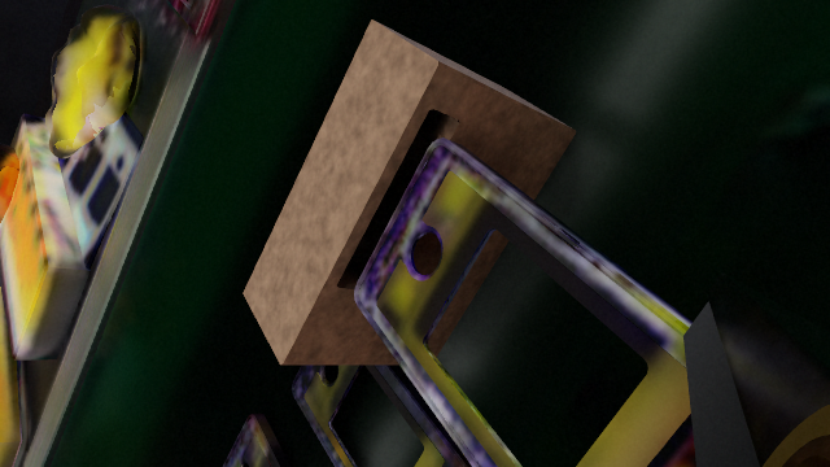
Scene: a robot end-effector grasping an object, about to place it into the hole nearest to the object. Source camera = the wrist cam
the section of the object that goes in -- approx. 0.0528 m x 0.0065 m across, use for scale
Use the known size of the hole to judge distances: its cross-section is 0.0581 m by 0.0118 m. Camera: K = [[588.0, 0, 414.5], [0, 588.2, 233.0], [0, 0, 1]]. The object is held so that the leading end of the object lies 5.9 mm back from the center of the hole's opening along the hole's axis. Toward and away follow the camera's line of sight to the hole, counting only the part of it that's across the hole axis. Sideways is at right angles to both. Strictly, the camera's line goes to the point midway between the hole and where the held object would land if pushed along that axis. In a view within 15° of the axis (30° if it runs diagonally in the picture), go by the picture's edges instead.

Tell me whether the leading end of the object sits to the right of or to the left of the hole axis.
left
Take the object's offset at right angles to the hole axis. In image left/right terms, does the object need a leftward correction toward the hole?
No
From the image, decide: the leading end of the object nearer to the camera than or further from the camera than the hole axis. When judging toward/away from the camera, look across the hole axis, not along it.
nearer
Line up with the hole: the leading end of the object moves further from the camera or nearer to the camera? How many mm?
2 mm further
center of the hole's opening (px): (396, 206)
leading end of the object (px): (398, 219)
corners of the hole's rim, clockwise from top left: (430, 107), (460, 120), (367, 290), (335, 287)
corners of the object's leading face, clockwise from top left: (432, 135), (450, 141), (368, 293), (350, 291)
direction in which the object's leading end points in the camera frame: [-0.51, -0.53, 0.68]
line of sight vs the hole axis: 45°
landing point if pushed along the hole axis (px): (387, 208)
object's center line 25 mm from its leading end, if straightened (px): (449, 272)
